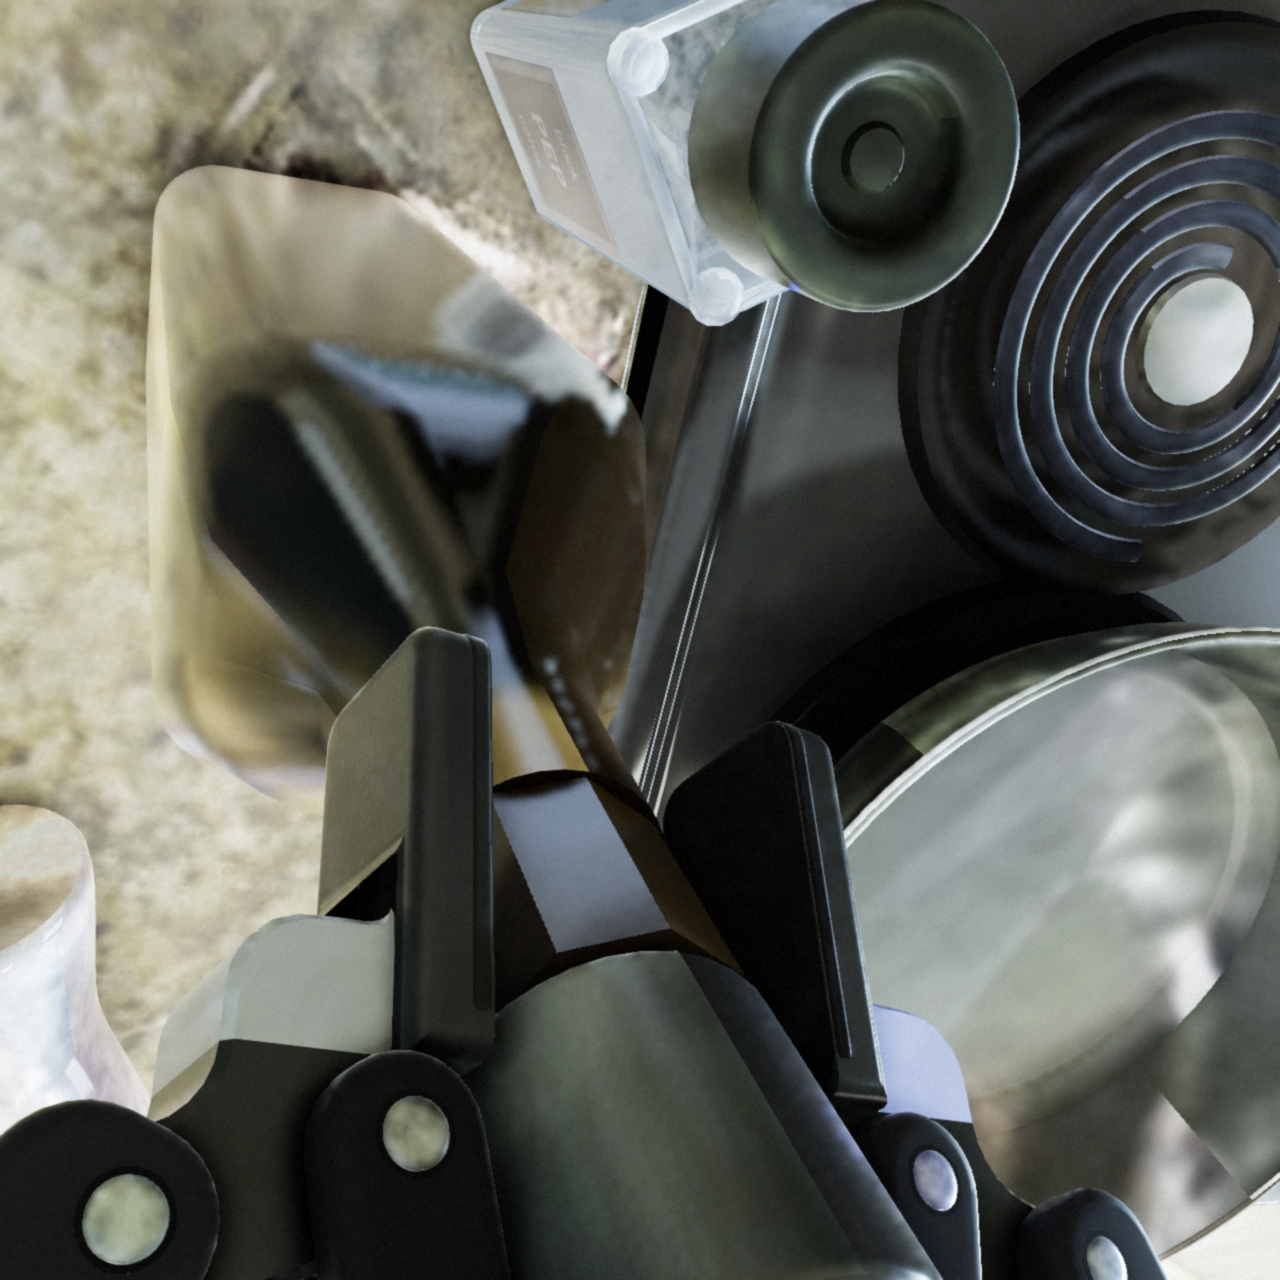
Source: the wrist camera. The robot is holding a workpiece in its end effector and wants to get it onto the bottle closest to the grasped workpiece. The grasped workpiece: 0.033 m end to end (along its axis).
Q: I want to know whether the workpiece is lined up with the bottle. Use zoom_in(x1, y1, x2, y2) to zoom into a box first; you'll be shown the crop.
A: zoom_in(410, 760, 930, 1280)
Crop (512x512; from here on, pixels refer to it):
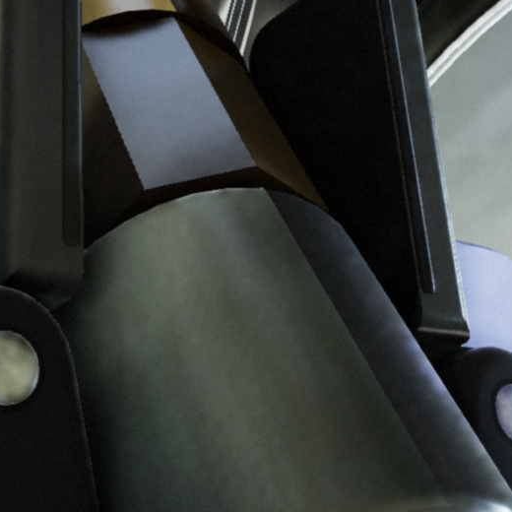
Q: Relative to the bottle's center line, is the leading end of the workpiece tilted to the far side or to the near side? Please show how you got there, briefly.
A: If it were straight, the workpiece would be seen about 46° from end-on
It's seen about 50° from end-on
Its rear end leans 50 - 46 = 4° to the far side, so its leading end points to the near side
=> Near side
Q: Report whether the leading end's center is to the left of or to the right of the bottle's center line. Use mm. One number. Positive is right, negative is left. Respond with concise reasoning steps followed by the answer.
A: Leading end at (190, 322), bottle at (202, 285)
Gap along the axis ≈ 3.1 mm
Pushed straight on, it lands at (180, 298)
Its miss has a component of 25.8 px left
Scale that way ≈ 11.5 px/mm
Offset = 25.8 / 11.5 = 2.2 mm
=> -2.2
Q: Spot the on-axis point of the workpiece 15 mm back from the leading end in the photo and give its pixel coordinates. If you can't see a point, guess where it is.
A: (254, 463)
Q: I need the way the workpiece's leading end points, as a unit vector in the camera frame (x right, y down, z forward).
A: [-0.35, -0.45, 0.82]
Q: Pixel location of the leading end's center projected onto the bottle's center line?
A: (213, 310)
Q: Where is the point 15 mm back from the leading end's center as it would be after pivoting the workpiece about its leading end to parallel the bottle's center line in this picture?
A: (247, 459)
